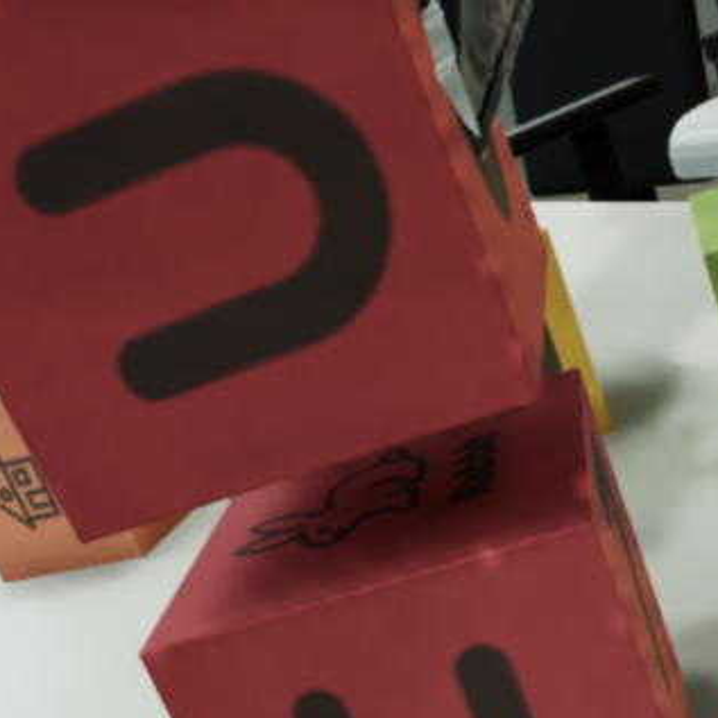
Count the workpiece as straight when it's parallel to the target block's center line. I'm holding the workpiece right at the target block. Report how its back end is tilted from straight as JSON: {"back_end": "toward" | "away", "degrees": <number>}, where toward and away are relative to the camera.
{"back_end": "toward", "degrees": 3}
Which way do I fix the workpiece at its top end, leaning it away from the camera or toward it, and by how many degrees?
Away from the camera, 3°
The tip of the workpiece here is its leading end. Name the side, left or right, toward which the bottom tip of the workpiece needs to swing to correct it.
left
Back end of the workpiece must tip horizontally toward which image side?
Right
